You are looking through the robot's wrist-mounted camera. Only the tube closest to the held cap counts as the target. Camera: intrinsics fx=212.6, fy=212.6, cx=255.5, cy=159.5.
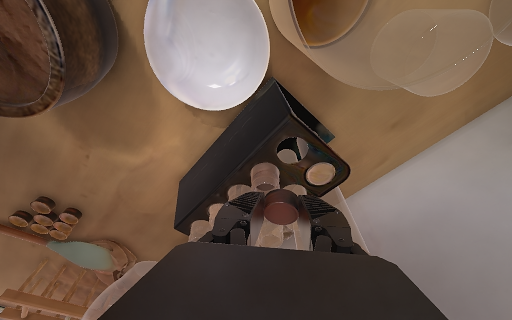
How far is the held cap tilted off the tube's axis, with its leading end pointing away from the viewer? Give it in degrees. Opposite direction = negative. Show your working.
If it were straight, the held cap would be seen about 46° from end-on
It's seen about 48° from end-on
Its back end leans 48 - 46 = 2° away from the viewer, so its leading end points toward the viewer
Answer: -2

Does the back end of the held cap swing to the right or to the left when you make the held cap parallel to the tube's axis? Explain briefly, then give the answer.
Leading end at (281, 201)
10 mm back along its center line: (281, 209)
If it were straight, that would be at (282, 209)
The difference has a component of 1.6 px to the left
At about 1.19 px/mm, that's 1.6 / 1.19 = 1.3 mm
Its back end leans asin(1.3 / 10) = 7° that way, so its leading end points to the right
Answer: Right

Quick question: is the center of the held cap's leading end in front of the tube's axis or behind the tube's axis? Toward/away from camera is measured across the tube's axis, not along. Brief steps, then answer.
Leading end at (281, 201), tube at (265, 192)
Gap along the axis ≈ 15.1 mm
Pushed straight on, it lands at (280, 189)
Its miss has a component of 2.0 px toward the viewer
Scale that way ≈ 0.78 px/mm
Offset = 2.0 / 0.78 = 2.6 mm
Answer: In front
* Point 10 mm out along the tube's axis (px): (265, 200)
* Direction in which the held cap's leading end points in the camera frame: [0.14, -0.60, 0.79]
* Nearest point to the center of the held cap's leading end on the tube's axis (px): (266, 204)
